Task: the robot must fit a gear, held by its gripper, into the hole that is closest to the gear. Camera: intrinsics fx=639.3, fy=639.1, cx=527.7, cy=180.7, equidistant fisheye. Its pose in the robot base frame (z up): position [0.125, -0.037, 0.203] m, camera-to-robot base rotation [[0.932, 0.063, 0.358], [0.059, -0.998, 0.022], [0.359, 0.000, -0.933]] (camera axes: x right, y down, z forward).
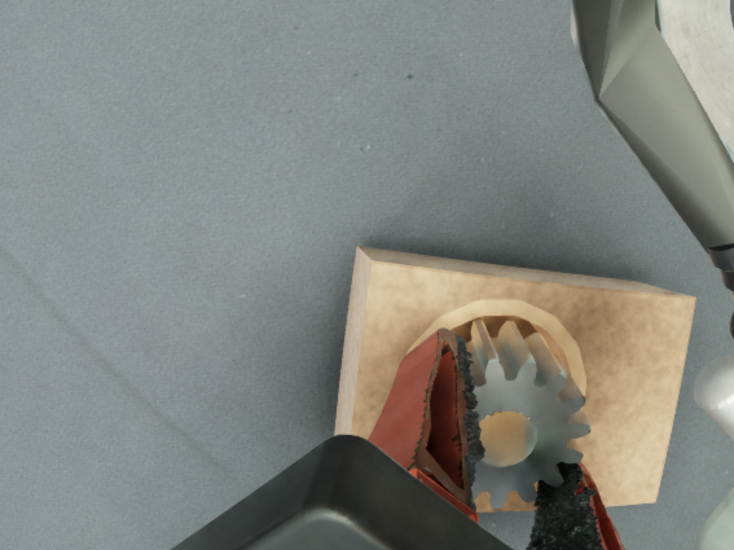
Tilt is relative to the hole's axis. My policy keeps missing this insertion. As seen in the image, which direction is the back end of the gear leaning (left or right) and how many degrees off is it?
Left, 9 degrees
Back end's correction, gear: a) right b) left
a
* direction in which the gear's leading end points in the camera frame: [-0.21, -0.15, 0.97]
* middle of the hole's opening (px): [494, 397]
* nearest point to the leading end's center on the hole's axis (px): [500, 403]
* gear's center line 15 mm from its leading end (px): [496, 418]
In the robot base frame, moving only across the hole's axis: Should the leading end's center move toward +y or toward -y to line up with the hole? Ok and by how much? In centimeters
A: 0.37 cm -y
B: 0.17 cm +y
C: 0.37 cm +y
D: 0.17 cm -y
A
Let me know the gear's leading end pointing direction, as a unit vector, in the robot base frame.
[0.14, 0.16, -0.98]
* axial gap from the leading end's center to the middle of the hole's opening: 0.54 cm
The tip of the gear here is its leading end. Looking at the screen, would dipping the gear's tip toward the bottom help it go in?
Yes
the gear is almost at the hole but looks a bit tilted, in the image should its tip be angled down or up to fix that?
its tip should be angled down.
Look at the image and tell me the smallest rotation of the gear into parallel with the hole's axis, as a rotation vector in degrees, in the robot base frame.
[-9, 8, 0]
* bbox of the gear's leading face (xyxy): [409, 319, 564, 455]
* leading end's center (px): [487, 391]
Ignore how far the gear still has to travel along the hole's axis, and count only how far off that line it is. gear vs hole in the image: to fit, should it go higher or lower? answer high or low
low
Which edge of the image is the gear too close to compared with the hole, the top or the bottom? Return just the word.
top
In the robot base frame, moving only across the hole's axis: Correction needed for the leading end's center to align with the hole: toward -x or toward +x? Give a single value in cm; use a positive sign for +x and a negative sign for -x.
+0.39
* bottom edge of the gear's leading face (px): [487, 456]
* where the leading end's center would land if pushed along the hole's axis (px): [481, 385]
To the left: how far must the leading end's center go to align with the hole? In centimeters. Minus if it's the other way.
-0.36
